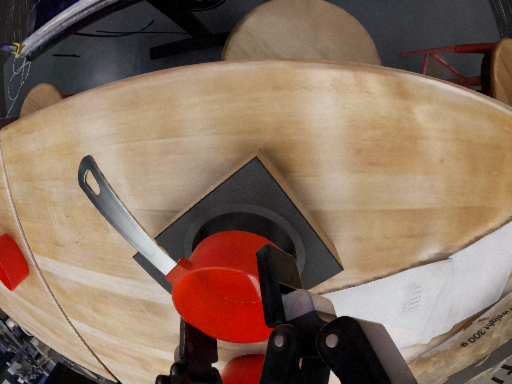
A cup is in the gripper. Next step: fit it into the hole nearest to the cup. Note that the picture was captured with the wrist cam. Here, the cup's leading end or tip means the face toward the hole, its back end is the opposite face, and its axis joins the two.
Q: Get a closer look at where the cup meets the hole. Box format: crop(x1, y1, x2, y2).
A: crop(170, 170, 350, 350)
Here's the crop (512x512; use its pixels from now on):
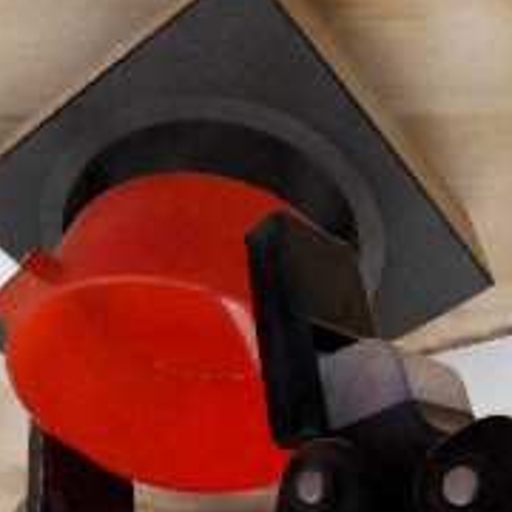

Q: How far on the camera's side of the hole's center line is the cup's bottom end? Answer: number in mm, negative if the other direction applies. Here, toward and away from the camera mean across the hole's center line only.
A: -4.3

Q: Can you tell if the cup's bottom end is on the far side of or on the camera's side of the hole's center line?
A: Far side

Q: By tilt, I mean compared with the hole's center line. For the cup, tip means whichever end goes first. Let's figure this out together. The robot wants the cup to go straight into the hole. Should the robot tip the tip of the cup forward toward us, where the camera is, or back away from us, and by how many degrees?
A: Back away from us, 3 degrees.
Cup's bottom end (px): (200, 286)
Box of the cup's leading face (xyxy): [67, 169, 341, 377]
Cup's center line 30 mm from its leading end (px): (173, 394)
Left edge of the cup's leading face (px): (67, 252)
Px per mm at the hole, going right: 4.7
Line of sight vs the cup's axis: 43°
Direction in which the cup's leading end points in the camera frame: [0.11, -0.37, 0.92]
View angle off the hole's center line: 37°
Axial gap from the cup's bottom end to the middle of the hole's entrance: 5.3 mm
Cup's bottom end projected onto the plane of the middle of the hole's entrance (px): (204, 272)
